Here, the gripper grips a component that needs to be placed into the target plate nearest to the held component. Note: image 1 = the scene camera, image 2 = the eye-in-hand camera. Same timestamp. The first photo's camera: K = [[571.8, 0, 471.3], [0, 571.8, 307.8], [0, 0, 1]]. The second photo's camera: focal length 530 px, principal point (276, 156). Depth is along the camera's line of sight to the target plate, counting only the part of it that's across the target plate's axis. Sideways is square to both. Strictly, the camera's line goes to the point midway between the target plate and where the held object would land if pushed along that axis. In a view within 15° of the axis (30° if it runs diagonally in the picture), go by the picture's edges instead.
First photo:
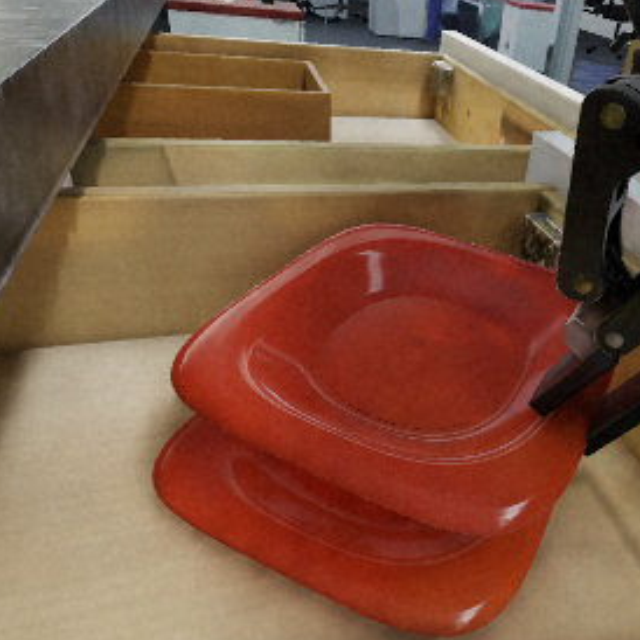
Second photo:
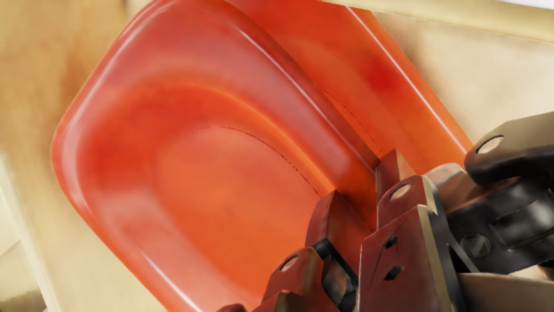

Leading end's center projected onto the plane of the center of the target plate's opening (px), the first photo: (414, 424)
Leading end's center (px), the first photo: (420, 355)
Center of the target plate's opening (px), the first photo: (391, 422)
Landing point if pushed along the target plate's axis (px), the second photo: (298, 167)
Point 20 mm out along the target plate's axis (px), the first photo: (393, 388)

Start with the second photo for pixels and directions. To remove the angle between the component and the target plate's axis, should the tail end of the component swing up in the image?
Yes

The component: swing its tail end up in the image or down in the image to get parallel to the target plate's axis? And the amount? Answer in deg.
4° up
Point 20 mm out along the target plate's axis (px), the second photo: (266, 206)

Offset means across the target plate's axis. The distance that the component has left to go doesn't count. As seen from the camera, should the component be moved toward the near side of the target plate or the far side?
far

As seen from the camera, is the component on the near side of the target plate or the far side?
near
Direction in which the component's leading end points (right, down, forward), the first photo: [-0.10, 0.80, 0.59]
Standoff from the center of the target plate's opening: 39.2 mm
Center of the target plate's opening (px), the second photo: (290, 181)
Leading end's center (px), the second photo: (246, 218)
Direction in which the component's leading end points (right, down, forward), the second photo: [0.49, -0.54, 0.69]
